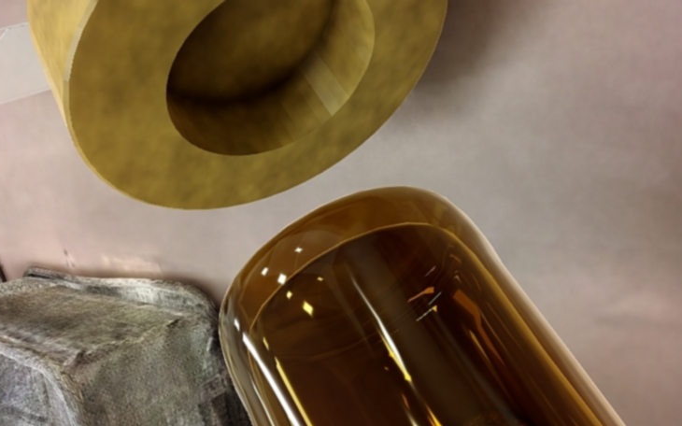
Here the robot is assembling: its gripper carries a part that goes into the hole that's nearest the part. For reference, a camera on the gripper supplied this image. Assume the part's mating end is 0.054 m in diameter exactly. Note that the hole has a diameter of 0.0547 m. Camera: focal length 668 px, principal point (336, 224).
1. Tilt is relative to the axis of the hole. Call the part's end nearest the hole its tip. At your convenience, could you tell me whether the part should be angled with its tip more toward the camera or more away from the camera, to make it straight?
Toward

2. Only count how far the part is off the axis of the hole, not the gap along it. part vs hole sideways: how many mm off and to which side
11.4 mm, left

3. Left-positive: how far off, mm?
11.4 mm

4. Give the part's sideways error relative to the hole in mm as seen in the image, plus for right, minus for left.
-11.4 mm

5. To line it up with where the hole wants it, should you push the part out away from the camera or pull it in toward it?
Push out

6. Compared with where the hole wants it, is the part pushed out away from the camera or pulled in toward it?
Pulled in

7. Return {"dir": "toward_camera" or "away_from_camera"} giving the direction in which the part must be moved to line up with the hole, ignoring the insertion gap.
{"dir": "away_from_camera"}
